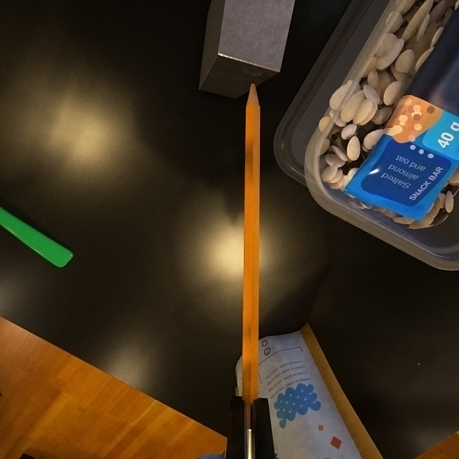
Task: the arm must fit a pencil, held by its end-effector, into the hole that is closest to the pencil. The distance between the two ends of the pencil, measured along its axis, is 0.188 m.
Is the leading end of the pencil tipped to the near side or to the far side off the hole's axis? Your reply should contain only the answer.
Far side

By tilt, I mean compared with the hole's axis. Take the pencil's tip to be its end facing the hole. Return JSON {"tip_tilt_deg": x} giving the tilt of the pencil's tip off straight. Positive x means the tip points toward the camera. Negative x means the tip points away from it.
{"tip_tilt_deg": -24}

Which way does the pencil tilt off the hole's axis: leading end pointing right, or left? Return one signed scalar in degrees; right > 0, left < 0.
-9

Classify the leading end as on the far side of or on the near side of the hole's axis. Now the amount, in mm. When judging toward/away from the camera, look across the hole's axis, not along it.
0.1 mm to the far side

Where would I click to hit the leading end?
(253, 79)

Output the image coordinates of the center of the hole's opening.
(252, 72)

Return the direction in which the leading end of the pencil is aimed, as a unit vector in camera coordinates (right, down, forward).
[0.02, -0.99, 0.10]

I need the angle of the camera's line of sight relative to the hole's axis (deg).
75

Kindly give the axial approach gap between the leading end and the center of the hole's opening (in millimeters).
2.8

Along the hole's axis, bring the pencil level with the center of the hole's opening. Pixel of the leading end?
(254, 73)
